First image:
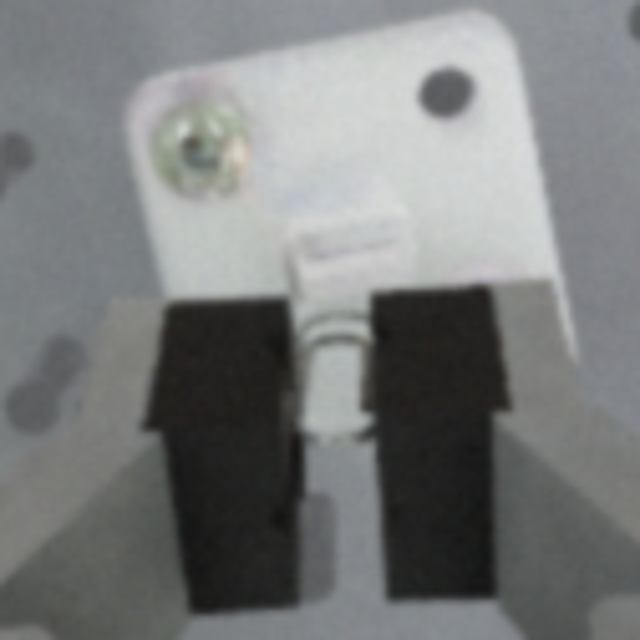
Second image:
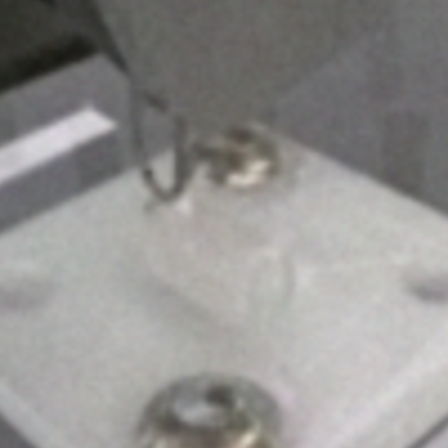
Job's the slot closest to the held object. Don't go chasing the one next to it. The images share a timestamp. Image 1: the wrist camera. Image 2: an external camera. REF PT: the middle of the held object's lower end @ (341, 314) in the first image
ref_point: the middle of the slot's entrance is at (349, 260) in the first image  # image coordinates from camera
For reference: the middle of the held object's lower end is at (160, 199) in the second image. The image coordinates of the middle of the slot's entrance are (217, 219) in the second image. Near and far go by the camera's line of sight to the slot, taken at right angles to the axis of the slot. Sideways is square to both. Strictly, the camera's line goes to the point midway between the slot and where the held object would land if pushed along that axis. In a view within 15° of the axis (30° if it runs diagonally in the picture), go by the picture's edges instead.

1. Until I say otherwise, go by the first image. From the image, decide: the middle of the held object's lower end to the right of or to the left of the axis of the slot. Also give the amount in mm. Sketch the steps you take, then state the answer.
Leading end at (341, 314), slot at (349, 260)
Gap along the axis ≈ 3.1 mm
Pushed straight in, it lands at (342, 304)
Its miss has a component of 5.5 px left
Scale that way ≈ 10.33 px/mm
Offset = 5.5 / 10.33 = 0.5 mm
Answer: 0.5 mm left
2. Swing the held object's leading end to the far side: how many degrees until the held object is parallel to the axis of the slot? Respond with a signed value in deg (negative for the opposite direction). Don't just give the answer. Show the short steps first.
Leading end at (341, 314)
30 mm back along its center line: (331, 421)
If it were straight, that would be at (335, 453)
The difference has a component of 31.1 px to the near side
At about 13.01 px/mm, that's 31.1 / 13.01 = 2.4 mm
Its rear end leans asin(2.4 / 30) = 5° that way, so its leading end points to the far side
Answer: -5
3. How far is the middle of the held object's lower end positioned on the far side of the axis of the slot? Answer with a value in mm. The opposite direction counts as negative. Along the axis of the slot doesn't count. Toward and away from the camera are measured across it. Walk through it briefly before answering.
The first image: leading end at (341, 314), slot at (349, 260)
The second image: leading end at (160, 199), slot at (217, 219)
Let g be the gap along the axis, d the offset away from the first image's camera, and s the offset to the right in the first image
s ≈ -0.5 mm
In the first image it looks 5.1 mm out along the axis: 0.29 g + 0.96 d + 0.01 s = 5.1
In the second image it looks 1.8 mm out along the axis: 0.83 g - 0.23 d - 0.51 s = 1.8
Solving: g = 3.1 mm, d = 4.4 mm
Answer: +4.4
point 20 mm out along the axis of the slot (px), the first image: (346, 332)
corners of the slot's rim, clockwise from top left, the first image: (298, 259), (396, 238), (401, 261), (303, 281)
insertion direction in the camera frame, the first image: [0.01, -0.14, 0.99]
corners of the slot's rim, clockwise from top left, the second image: (168, 201), (189, 190), (270, 237), (248, 250)
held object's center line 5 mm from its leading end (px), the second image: (158, 140)
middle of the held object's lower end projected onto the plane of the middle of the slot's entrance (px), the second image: (164, 232)
